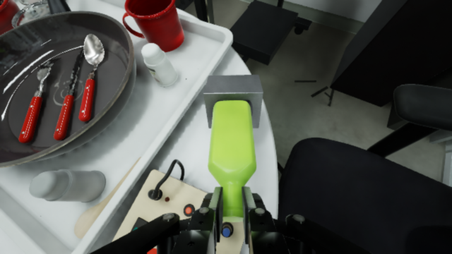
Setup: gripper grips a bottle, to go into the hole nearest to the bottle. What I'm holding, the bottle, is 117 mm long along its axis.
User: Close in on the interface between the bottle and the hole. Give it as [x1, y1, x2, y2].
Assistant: [80, 10, 290, 220]
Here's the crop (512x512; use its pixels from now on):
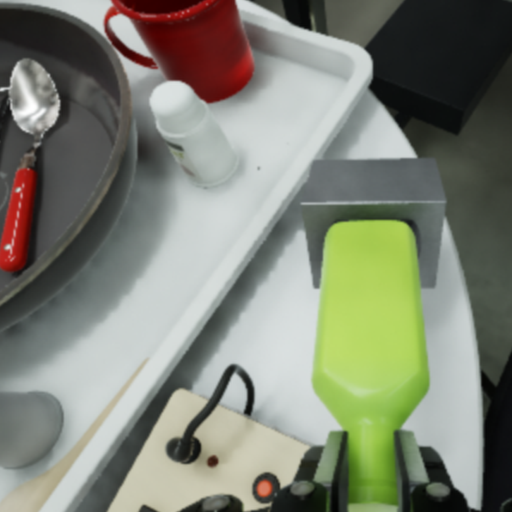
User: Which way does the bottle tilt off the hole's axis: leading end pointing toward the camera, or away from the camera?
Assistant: Toward
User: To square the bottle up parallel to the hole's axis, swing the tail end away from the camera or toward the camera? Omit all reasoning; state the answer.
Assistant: Toward
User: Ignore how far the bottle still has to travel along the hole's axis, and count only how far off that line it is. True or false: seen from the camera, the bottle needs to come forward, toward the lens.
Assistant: False
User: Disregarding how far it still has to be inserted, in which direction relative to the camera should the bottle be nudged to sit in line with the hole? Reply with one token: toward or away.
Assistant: away
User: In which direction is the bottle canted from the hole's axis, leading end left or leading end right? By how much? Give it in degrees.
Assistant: 1° left
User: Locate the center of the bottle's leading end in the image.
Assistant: (369, 242)
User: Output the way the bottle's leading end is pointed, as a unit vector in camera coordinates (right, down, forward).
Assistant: [0.02, -0.76, 0.65]
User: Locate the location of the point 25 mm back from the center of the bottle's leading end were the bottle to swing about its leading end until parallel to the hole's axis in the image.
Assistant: (369, 274)
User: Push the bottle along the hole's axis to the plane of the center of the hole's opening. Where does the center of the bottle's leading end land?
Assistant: (370, 237)
